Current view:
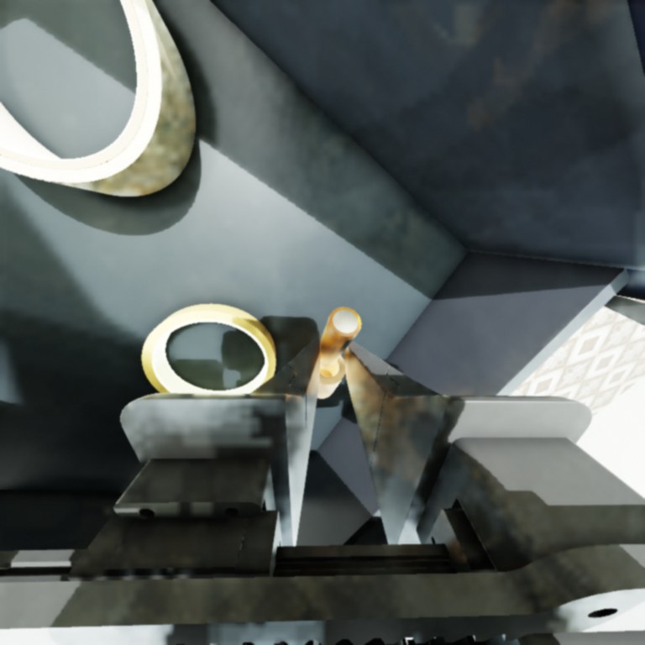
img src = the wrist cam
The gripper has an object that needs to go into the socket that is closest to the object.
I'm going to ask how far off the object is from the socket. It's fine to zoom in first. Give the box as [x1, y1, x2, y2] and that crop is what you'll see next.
[260, 290, 370, 400]
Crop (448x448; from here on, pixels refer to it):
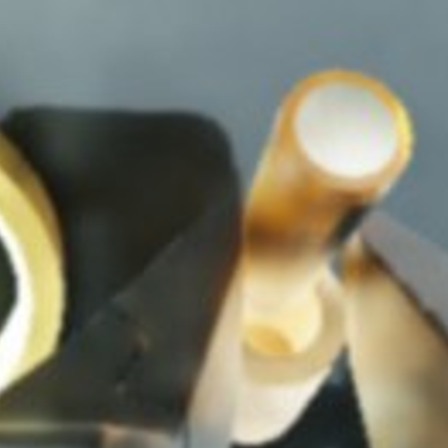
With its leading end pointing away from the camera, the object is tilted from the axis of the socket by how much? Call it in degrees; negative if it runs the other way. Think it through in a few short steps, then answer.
If it were straight, the object would be seen about 22° from end-on
It's seen about 19° from end-on
Its tail end leans 22 - 19 = 3° towards the camera, so its leading end points away from the camera
Answer: +3
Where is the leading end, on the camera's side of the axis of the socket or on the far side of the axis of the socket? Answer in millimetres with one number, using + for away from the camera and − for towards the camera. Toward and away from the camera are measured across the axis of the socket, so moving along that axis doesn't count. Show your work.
Leading end at (268, 270), socket at (277, 312)
Gap along the axis ≈ 10.4 mm
Pushed straight in, it lands at (261, 292)
Its miss has a component of 12.7 px away from the camera
Scale that way ≈ 5.67 px/mm
Offset = 12.7 / 5.67 = 2.2 mm
Answer: +2.2
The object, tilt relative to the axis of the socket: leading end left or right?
Left
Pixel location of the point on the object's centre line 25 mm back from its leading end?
(299, 214)
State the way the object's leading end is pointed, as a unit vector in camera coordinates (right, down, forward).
[-0.14, 0.44, 0.89]
